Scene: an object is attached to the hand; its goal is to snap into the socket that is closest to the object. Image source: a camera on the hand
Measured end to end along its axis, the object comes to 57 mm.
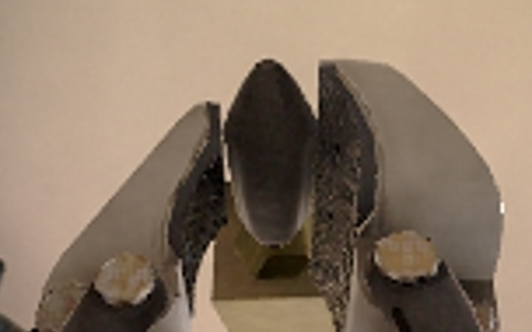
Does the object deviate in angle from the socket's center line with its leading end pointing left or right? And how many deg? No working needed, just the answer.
left, 8°
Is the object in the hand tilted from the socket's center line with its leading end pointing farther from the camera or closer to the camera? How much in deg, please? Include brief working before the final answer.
If it were straight, the object would be seen about 26° from end-on
It's seen about 34° from end-on
Its back end leans 34 - 26 = 8° farther from the camera, so its leading end points closer to the camera
Answer: closer, 8°
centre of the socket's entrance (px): [275, 242]
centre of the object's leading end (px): [274, 239]
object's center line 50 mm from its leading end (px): [269, 91]
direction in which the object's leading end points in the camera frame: [0.04, 0.65, 0.76]
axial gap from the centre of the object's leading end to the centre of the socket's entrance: 2.7 mm
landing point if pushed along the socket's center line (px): [275, 244]
